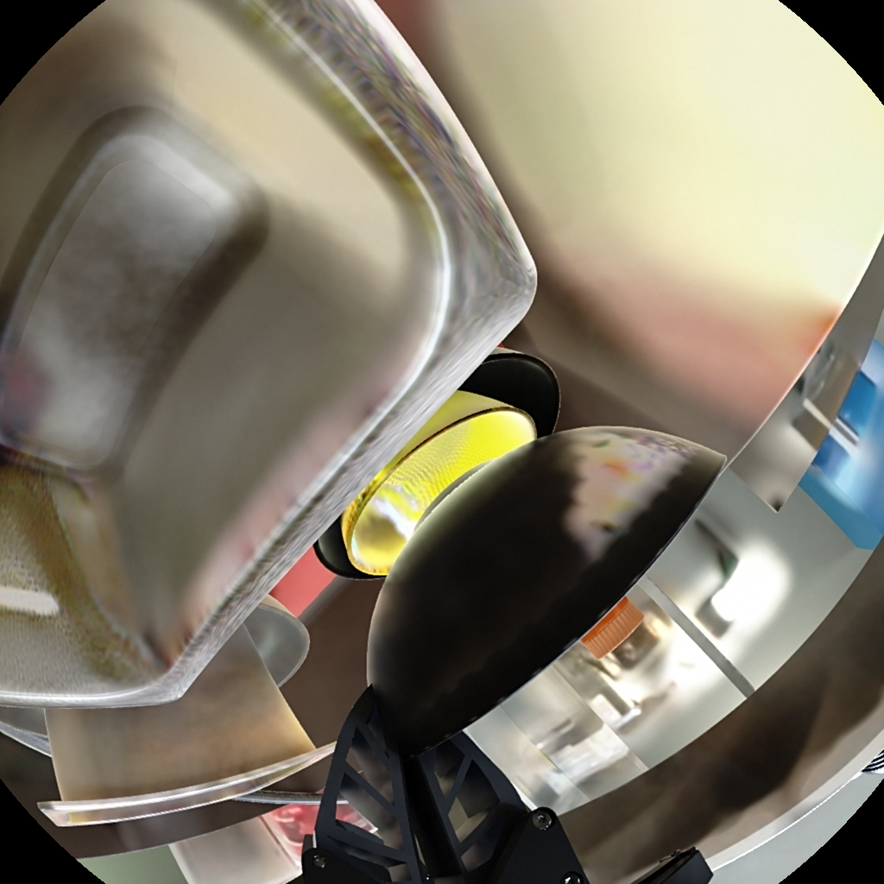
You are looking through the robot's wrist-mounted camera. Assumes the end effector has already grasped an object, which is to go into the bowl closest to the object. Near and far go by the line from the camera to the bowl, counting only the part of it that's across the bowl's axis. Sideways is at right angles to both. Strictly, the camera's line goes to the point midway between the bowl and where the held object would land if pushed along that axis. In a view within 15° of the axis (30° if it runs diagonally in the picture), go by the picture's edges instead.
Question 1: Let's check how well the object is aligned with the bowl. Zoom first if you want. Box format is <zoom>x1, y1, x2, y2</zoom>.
<zoom>280, 230, 740, 690</zoom>
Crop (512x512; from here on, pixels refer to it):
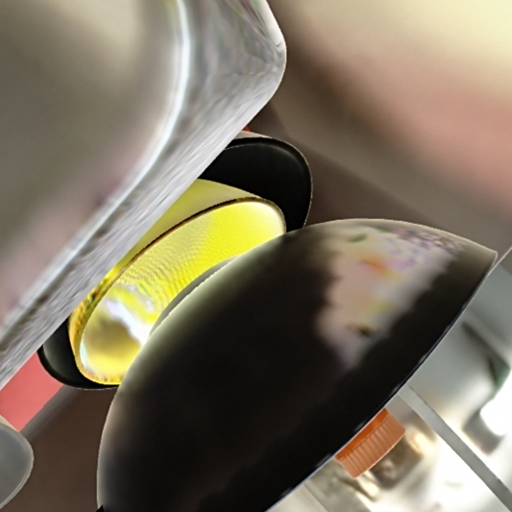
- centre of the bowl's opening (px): (189, 302)
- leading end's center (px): (208, 313)
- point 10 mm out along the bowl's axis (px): (203, 318)
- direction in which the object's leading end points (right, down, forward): [-0.60, -0.60, 0.54]
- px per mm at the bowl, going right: 2.3
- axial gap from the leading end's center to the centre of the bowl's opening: 12.7 mm
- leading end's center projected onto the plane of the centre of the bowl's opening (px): (190, 292)
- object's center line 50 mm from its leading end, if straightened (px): (289, 404)
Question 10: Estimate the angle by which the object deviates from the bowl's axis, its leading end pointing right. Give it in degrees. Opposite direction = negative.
-1
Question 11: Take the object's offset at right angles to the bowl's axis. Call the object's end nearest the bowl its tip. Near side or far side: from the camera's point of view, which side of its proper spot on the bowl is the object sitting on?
Near side
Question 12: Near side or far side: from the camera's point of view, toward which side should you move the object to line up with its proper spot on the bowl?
Far side
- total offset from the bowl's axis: 8.1 mm
